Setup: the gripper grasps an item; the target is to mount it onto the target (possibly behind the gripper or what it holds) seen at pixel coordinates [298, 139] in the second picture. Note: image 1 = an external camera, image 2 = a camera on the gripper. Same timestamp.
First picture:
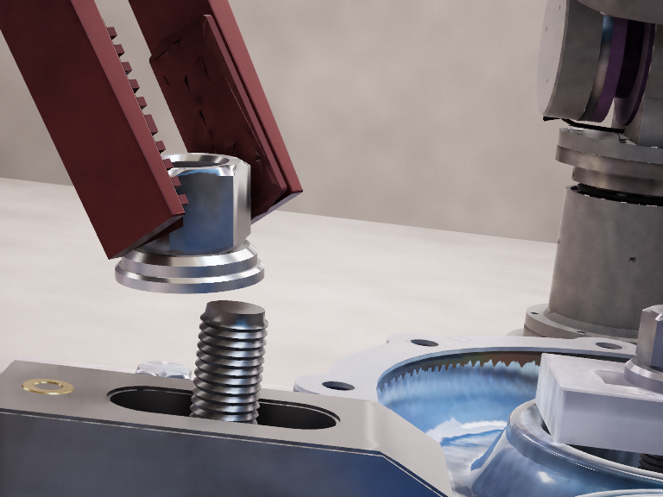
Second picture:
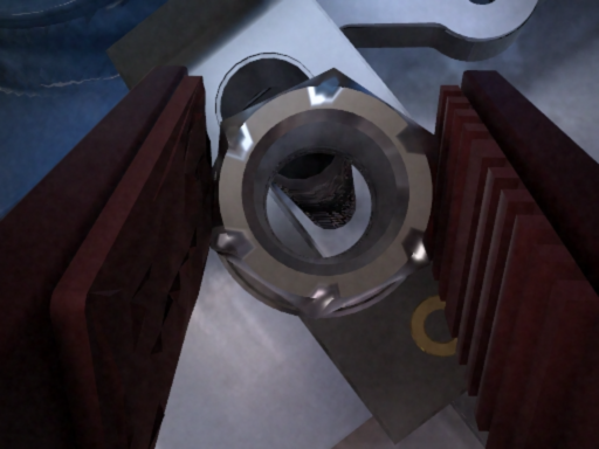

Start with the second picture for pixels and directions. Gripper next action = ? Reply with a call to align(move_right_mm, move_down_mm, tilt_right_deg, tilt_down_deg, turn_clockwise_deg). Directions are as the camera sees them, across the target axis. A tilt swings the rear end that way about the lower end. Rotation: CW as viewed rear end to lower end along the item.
align(-3.5, -10.9, -6, -4, 0)
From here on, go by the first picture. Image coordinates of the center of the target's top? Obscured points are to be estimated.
(236, 307)
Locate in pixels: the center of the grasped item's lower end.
(190, 275)
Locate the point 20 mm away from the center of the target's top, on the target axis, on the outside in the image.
(246, 214)
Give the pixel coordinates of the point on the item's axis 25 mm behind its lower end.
(188, 160)
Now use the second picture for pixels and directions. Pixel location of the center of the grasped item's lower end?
(318, 205)
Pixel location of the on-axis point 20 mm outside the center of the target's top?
(280, 102)
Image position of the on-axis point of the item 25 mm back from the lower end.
(325, 191)
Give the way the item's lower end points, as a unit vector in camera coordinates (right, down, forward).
[0.00, 0.03, 1.00]
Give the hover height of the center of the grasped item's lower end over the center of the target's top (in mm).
5 mm
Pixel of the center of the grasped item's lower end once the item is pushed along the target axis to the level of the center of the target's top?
(321, 209)
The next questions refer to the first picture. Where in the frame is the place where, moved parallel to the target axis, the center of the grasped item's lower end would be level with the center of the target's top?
(187, 297)
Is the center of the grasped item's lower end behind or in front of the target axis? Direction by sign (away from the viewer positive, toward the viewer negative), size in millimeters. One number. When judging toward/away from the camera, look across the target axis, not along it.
5
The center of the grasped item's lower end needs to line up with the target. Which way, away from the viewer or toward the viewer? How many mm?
Toward, 5 mm
